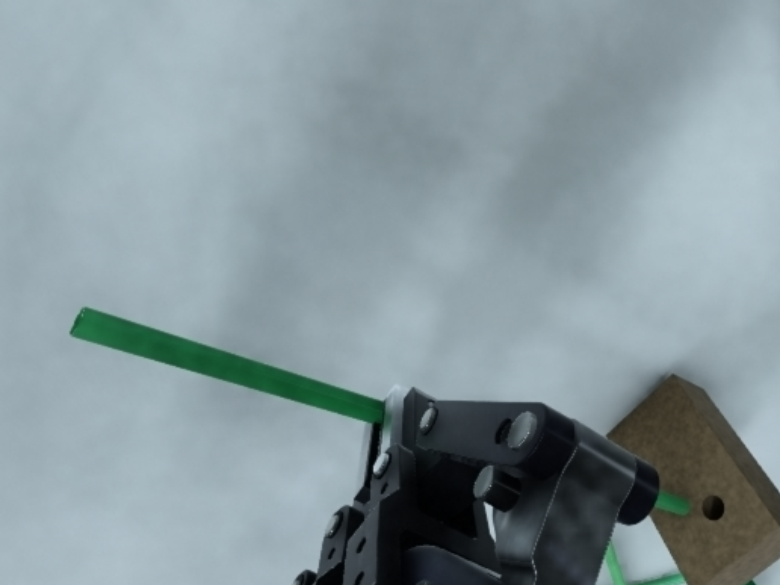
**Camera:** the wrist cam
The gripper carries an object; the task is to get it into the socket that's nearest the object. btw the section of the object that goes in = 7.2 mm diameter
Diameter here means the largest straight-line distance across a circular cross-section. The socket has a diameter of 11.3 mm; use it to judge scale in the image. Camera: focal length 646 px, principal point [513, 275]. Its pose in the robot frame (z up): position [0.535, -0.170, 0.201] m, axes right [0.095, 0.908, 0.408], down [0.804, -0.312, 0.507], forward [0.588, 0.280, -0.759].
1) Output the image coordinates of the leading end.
[683, 506]

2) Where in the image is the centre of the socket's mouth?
[713, 507]

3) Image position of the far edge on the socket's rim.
[702, 504]

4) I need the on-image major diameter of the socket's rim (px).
26

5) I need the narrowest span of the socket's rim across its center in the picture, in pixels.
22

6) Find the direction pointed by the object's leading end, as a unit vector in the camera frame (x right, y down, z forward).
[0.70, 0.38, 0.60]

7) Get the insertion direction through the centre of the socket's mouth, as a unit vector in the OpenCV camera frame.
[0.70, 0.37, 0.62]

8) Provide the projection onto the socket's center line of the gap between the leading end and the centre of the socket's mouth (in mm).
9.9

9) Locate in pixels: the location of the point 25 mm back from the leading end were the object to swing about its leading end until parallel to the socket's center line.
[652, 498]

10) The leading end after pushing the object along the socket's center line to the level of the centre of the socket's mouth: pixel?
[694, 509]

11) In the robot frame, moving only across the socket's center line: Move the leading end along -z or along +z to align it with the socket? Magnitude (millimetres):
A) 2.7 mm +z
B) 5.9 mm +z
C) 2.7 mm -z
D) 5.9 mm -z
B

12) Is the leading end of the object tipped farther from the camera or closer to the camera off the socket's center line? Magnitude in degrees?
1° closer

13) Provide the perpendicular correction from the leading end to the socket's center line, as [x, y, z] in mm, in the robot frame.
[-5.4, 5.7, 5.9]

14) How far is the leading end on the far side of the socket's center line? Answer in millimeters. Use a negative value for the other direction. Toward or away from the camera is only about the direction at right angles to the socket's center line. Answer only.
9.3

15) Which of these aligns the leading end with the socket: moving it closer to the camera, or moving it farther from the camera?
Closer

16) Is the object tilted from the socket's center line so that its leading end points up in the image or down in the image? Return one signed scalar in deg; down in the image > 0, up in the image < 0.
1

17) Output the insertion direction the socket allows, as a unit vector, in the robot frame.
[0.72, 0.69, 0.00]
